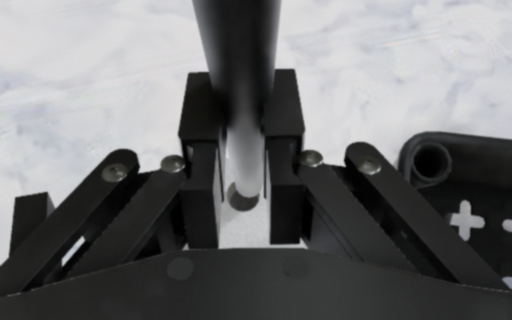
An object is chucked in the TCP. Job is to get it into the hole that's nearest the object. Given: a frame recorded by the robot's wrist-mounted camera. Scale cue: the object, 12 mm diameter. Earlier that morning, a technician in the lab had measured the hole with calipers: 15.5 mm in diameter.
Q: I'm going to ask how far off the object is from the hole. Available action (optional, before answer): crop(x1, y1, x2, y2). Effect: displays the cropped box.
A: crop(200, 140, 300, 240)
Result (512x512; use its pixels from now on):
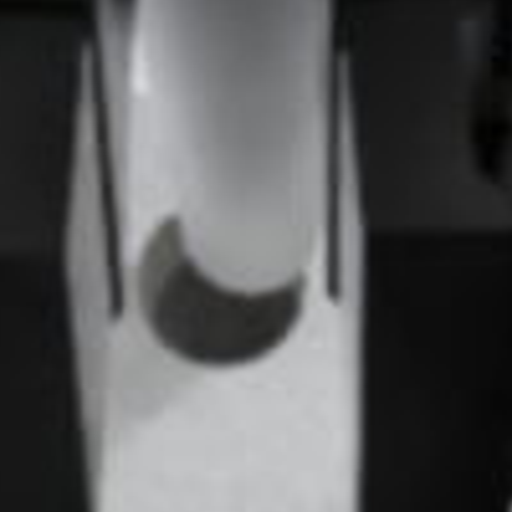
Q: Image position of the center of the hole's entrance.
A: [221, 281]
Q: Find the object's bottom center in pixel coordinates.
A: [251, 226]
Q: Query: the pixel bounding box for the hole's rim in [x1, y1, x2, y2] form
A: [137, 198, 305, 365]
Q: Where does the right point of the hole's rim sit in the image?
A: [307, 281]
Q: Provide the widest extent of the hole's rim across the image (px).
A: 172
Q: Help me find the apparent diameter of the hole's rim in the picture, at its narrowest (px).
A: 167
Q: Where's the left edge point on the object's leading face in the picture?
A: [181, 226]
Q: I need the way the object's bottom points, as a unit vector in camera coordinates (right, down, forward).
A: [0.00, 0.20, 0.98]
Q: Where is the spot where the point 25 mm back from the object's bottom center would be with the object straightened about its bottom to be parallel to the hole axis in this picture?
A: [250, 180]
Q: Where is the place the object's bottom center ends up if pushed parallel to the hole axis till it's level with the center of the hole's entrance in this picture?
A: [252, 248]
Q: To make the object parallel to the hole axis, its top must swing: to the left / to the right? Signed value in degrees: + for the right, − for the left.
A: 0
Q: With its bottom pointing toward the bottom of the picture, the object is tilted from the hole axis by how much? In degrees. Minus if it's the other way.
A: 0
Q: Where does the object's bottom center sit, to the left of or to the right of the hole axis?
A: Right
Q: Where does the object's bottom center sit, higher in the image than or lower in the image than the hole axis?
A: Higher
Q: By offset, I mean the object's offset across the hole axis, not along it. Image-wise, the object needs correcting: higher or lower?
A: Lower
